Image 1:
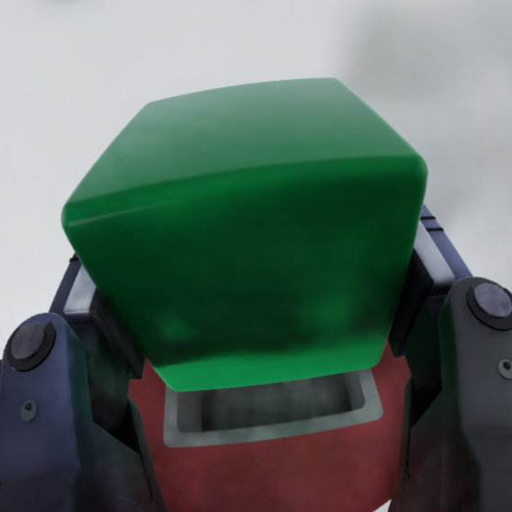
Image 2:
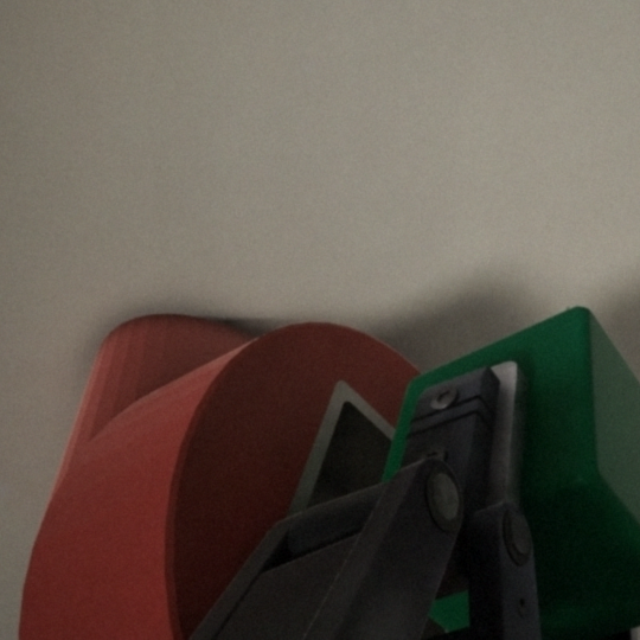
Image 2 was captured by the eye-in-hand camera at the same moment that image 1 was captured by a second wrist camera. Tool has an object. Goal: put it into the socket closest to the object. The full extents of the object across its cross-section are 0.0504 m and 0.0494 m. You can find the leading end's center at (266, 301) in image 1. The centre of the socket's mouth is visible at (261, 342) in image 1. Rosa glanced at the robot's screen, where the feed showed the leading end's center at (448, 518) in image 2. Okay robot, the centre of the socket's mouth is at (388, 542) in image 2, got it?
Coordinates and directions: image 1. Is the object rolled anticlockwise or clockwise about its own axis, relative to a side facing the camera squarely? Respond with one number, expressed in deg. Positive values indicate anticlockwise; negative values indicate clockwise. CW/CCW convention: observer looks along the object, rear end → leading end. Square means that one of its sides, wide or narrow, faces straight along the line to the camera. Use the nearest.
-4
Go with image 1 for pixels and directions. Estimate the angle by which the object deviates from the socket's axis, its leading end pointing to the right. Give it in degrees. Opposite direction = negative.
-1
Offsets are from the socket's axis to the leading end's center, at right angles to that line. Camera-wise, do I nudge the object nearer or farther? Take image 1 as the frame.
nearer
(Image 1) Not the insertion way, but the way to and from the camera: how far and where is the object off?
3.3 mm too far from the camera
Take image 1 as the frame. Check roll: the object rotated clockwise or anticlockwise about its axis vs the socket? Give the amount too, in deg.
clockwise, 1°
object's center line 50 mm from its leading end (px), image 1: (237, 114)
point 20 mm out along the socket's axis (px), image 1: (250, 298)
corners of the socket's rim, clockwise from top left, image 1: (186, 290), (327, 269), (368, 407), (176, 433)
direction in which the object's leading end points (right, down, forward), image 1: [0.05, 0.70, 0.71]
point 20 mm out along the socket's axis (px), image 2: (459, 515)
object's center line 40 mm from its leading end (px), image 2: (598, 461)
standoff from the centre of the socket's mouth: 0.0138 m
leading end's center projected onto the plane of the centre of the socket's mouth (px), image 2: (400, 536)
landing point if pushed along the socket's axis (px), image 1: (272, 330)
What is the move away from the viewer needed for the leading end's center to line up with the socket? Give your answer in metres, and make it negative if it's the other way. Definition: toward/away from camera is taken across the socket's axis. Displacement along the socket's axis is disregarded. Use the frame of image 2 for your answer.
-0.0051
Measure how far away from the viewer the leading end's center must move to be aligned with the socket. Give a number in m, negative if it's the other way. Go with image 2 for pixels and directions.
-0.0051
